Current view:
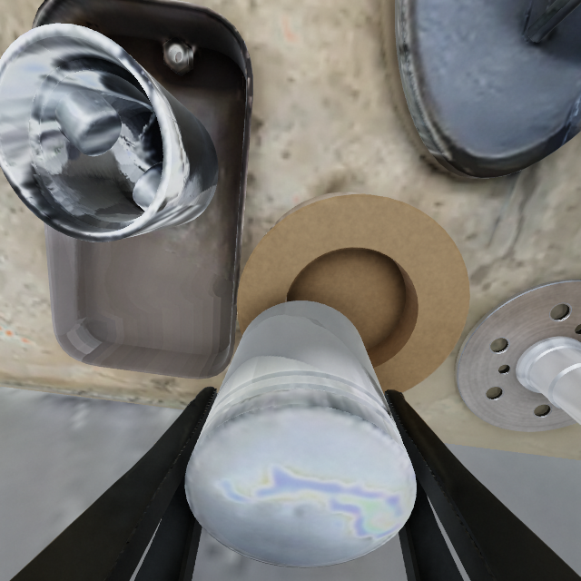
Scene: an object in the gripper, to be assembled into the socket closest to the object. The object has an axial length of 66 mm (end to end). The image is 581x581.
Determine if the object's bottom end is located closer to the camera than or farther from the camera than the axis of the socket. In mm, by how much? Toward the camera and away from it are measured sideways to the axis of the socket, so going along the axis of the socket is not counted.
Farther, 17.7 mm
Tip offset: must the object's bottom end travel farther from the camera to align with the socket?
No
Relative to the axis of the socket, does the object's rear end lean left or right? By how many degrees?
Right, 1°
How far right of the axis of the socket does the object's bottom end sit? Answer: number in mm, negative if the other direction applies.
-24.2
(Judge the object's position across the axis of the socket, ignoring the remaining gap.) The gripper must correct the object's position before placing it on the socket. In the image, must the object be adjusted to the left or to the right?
To the right
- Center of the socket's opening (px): (350, 315)
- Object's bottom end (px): (301, 359)
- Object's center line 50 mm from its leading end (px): (302, 459)
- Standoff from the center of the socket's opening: 4.2 mm
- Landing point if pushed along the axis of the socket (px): (301, 354)
